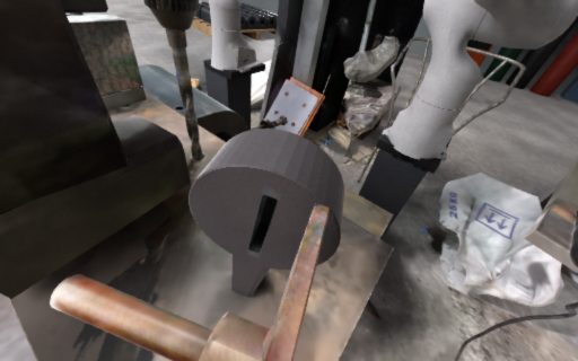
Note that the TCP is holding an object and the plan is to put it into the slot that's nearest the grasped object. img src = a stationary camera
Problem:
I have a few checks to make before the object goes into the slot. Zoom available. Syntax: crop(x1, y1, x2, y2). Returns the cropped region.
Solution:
crop(200, 91, 470, 361)
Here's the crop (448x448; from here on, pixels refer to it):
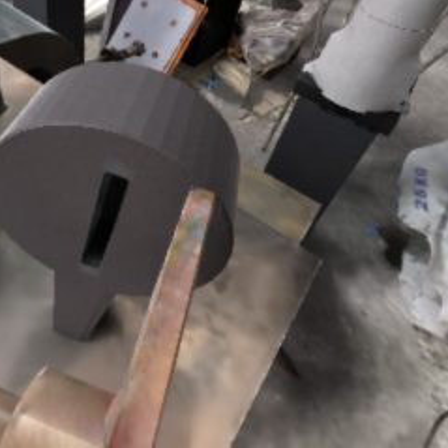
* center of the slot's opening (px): (101, 227)
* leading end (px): (180, 248)
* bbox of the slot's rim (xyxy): [80, 170, 129, 269]
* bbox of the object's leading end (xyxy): [153, 181, 217, 296]
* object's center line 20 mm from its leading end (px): (161, 316)
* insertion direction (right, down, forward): [0.23, -0.64, 0.73]
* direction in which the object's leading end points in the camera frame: [0.29, -0.60, 0.74]
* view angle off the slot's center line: 56°
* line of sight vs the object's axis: 54°
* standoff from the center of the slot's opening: 9.9 mm
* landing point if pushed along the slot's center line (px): (186, 220)
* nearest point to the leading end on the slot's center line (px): (91, 253)
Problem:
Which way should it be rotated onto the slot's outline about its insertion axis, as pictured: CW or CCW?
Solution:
CW
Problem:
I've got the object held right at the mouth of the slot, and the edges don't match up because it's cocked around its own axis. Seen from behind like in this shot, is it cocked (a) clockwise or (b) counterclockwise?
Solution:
b
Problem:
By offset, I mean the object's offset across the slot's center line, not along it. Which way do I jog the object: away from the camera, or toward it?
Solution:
away
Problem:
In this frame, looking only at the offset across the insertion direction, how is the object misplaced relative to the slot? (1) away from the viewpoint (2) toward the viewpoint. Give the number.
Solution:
2
